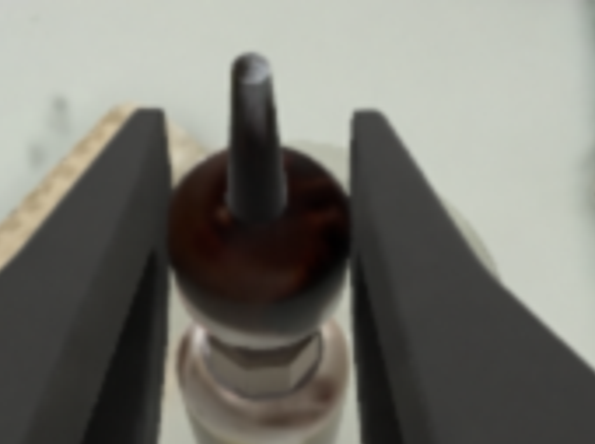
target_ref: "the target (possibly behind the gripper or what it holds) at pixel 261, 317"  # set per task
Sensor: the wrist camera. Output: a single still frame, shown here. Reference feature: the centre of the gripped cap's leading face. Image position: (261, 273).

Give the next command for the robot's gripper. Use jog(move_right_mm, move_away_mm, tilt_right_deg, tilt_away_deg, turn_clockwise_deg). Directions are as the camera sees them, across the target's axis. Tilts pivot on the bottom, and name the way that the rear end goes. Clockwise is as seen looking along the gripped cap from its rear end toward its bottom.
jog(-0.3, 1.6, 0, 1, 0)
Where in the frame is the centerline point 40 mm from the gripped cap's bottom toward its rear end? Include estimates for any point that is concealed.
(251, 82)
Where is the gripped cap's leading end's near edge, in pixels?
(266, 353)
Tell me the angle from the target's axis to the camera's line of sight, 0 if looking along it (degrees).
23 degrees
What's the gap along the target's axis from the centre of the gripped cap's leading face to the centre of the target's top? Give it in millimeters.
17.1 mm
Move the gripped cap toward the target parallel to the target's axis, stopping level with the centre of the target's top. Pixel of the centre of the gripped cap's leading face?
(264, 327)
